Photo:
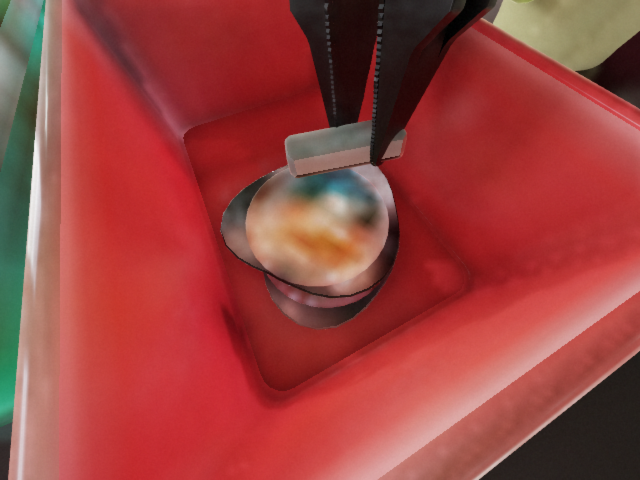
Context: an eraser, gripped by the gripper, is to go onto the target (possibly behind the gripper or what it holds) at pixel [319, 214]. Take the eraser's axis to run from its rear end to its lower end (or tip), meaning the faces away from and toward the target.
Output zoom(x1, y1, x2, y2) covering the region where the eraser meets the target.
zoom(240, 110, 450, 320)
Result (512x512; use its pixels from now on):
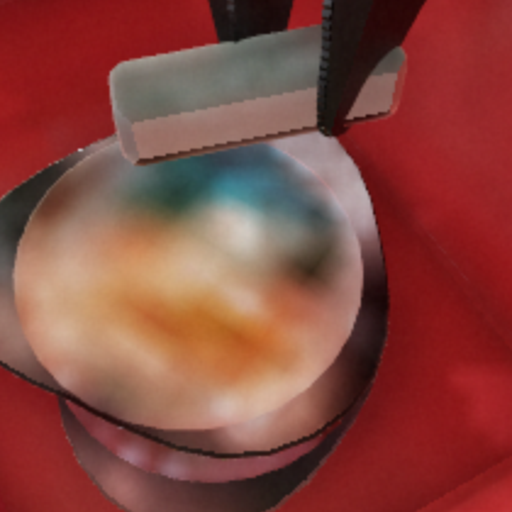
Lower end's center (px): [253, 122]
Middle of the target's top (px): [193, 253]
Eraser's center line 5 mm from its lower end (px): [252, 87]
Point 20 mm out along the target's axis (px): [191, 163]
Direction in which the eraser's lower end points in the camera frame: [0.11, 0.60, 0.79]
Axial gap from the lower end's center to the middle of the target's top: 14.9 mm
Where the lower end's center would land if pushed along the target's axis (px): [245, 191]
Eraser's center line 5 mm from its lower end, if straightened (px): [257, 92]
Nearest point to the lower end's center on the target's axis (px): [192, 191]

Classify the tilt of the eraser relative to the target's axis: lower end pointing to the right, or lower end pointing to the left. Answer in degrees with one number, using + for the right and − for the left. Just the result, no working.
6

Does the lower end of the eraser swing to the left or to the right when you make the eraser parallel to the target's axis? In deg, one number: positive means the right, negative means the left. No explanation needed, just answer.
-6

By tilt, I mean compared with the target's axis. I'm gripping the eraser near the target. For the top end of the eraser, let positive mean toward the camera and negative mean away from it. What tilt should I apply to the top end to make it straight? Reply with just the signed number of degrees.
12

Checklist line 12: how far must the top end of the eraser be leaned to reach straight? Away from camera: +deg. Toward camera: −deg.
-12°

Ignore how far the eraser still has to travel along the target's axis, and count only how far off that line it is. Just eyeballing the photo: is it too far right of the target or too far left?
It's too far right.

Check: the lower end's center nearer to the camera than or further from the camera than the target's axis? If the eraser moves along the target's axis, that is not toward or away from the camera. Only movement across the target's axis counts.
Further

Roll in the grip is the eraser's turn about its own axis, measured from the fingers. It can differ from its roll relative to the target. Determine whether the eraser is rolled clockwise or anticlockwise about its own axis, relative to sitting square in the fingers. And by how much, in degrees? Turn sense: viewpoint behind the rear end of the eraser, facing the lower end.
Clockwise, 35°

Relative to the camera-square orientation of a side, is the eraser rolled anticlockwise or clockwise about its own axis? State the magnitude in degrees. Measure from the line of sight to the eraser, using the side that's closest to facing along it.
Anticlockwise, 13°
